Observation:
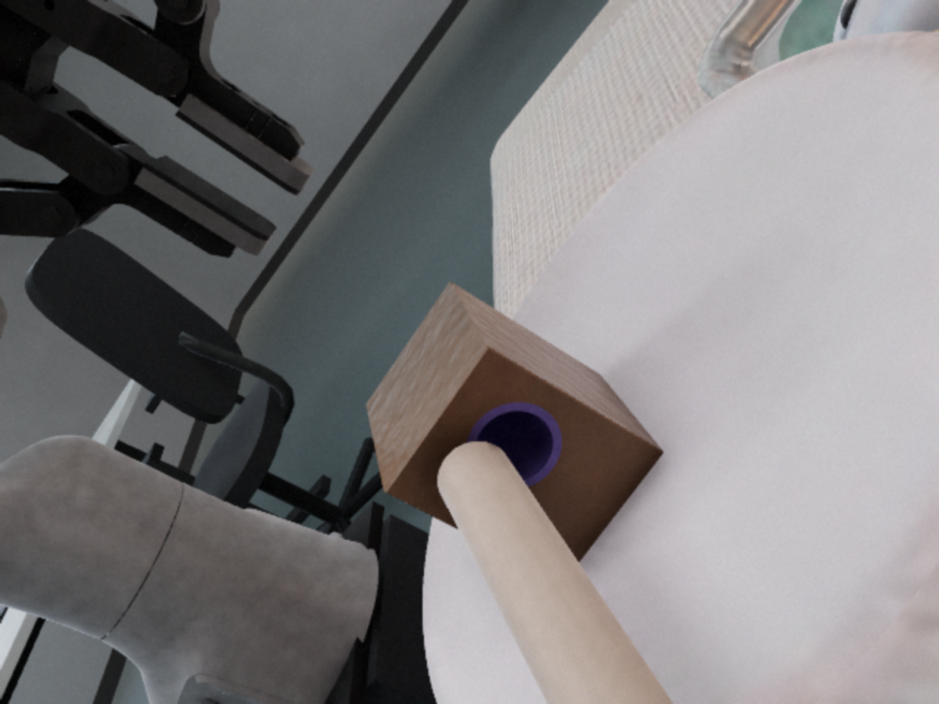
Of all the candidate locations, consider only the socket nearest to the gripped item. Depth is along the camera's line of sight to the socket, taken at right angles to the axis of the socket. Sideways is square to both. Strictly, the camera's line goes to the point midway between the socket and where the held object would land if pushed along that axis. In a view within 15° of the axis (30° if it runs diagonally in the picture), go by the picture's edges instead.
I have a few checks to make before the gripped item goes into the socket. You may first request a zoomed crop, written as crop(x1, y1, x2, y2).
crop(340, 320, 630, 610)
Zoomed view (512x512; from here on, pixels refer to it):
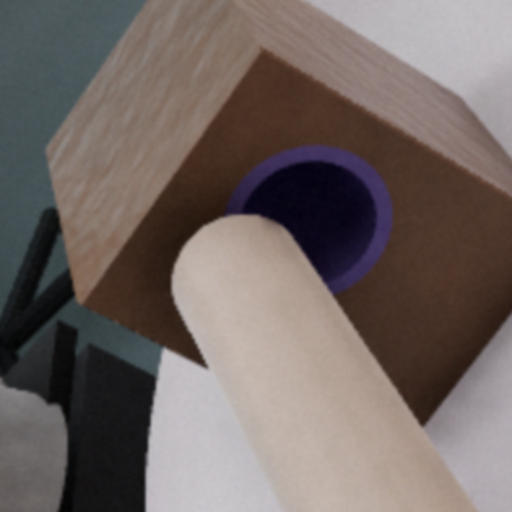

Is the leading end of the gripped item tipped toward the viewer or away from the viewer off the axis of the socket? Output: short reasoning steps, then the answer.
If it were straight, the gripped item would be seen about 30° from end-on
It's seen about 34° from end-on
Its back end leans 34 - 30 = 4° away from the viewer, so its leading end points toward the viewer
Answer: Toward

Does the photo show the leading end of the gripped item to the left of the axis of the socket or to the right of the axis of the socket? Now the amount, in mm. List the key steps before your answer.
Leading end at [231, 266], socket at [307, 225]
Gap along the axis ≈ 3.0 mm
Pushed straight in, it lands at [227, 254]
Its miss has a component of 85.6 px to the left
Scale that way ≈ 8.32 px/mm
Offset = 85.6 / 8.32 = 10.3 mm
Answer: 10.3 mm left

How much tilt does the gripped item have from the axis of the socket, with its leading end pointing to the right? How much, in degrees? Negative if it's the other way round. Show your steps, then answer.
Leading end at [231, 266]
30 mm back along its center line: [315, 408]
If it were straight, that would be at [286, 403]
The difference has a component of 24.6 px to the right
At about 9.78 px/mm, that's 24.6 / 9.78 = 2.5 mm
Its back end leans asin(2.5 / 30) = 5° that way, so its leading end points to the left
Answer: -5

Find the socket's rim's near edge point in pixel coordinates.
[282, 167]
